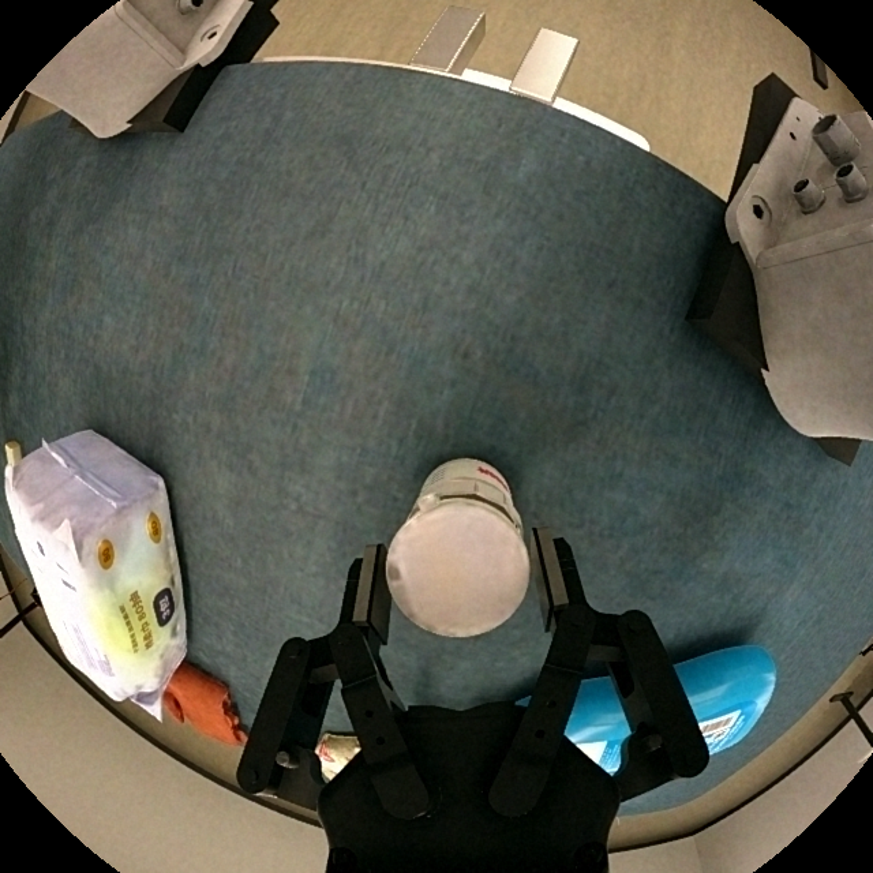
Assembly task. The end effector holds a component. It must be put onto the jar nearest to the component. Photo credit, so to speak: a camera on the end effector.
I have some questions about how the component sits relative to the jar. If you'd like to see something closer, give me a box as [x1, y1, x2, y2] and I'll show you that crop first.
[380, 450, 580, 650]
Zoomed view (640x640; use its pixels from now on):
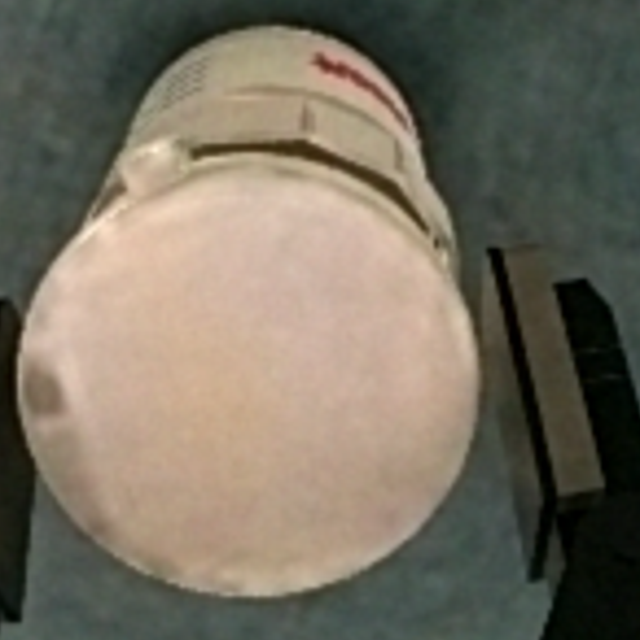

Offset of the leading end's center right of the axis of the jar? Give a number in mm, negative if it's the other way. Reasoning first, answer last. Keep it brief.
Leading end at x=252, y=362, jar at x=262, y=306
Gap along the axis ≈ 9.4 mm
Pushed straight on, it lands at x=255, y=321
Its miss has a component of 5.8 px left
Scale that way ≈ 7.77 px/mm
Offset = 5.8 / 7.77 = 0.7 mm
Answer: -0.7

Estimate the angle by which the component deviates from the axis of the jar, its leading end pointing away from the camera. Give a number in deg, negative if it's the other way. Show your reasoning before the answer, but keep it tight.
If it were straight, the component would be seen about 35° from end-on
It's seen about 17° from end-on
Its tail end leans 35 - 17 = 18° towards the camera, so its leading end points away from the camera
Answer: 18

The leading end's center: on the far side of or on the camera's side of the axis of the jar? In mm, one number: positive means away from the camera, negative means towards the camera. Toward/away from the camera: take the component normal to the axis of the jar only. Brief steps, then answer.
Leading end at x=252, y=362, jar at x=262, y=306
Gap along the axis ≈ 9.4 mm
Pushed straight on, it lands at x=255, y=321
Its miss has a component of 15.9 px away from the camera
Scale that way ≈ 6.42 px/mm
Offset = 15.9 / 6.42 = 2.5 mm
Answer: 2.5
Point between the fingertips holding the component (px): x=252, y=329
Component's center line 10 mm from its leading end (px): x=247, y=387
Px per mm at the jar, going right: 7.8
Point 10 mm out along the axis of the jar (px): x=259, y=349
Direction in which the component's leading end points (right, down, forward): [0.11, 0.04, 0.99]
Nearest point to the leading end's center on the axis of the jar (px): x=259, y=346
